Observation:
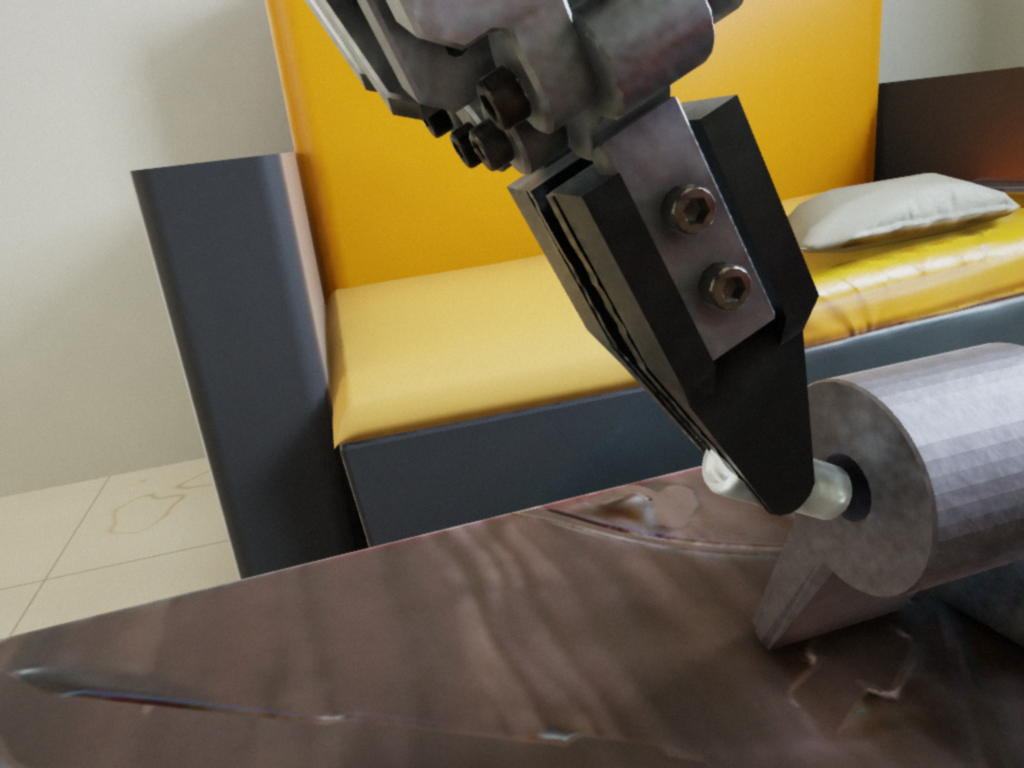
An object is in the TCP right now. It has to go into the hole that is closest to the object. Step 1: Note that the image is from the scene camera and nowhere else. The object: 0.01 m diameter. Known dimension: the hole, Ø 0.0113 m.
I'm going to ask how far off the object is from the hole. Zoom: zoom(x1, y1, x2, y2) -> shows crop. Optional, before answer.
zoom(700, 390, 950, 640)
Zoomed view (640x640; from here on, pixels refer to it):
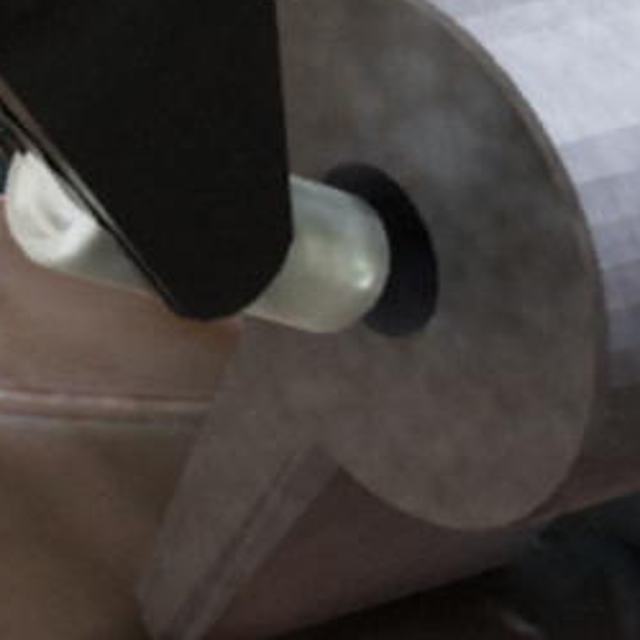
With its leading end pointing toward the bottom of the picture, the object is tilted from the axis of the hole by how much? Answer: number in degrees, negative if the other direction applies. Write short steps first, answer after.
Leading end at (341, 265)
20 mm back along its center line: (85, 189)
If it were straight, that would be at (57, 339)
The difference has a component of 136.0 px toward the top of the picture
At about 17.15 px/mm, that's 136.0 / 17.15 = 7.9 mm
Its back end leans asin(7.9 / 20) = 23° that way, so its leading end points toward the bottom of the picture
So: 23
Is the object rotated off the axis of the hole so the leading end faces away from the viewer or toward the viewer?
Away
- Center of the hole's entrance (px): (373, 249)
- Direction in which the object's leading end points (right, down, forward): [0.90, 0.27, 0.33]
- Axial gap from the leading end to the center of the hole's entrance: 2.9 mm
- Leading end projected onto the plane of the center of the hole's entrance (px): (380, 254)
